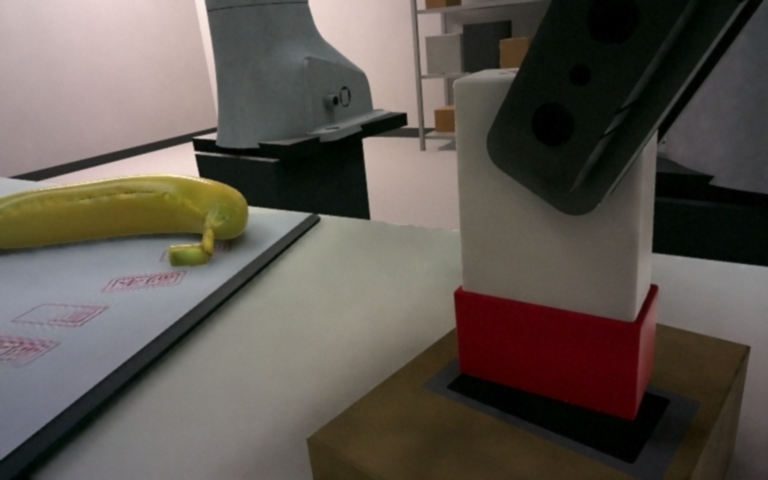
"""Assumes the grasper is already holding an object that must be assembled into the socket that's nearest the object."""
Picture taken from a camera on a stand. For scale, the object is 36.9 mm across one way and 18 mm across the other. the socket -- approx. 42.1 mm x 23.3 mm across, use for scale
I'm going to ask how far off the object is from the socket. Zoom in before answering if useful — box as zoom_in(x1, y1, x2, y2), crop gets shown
zoom_in(308, 20, 768, 480)
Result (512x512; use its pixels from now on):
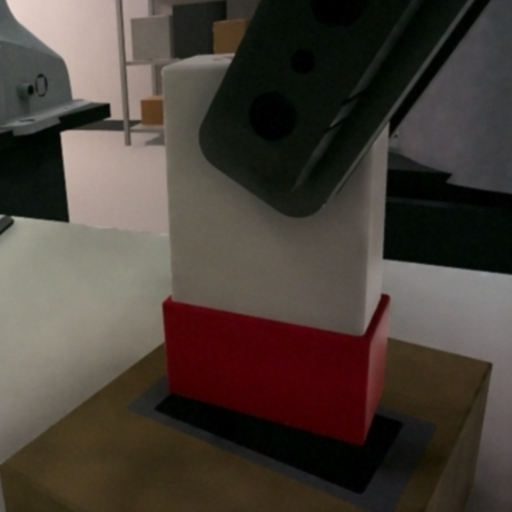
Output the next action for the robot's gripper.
Twist the object 7 degrees clockwise, as seen from its rear end. Then guide it straight in.
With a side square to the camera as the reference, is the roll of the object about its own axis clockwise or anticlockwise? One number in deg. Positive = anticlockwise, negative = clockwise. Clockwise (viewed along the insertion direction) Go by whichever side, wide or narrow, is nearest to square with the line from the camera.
-18
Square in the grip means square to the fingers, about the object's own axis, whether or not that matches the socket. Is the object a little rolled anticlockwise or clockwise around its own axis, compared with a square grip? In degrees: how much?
anticlockwise, 5 degrees
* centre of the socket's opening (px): (272, 415)
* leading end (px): (272, 391)
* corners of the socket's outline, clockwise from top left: (152, 409), (210, 359), (404, 423), (361, 495)
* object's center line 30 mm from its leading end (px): (272, 251)
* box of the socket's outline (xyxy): [152, 359, 404, 495]
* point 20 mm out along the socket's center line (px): (274, 326)
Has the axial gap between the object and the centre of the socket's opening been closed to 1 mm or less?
no
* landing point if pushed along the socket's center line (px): (272, 415)
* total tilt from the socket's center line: 2 degrees
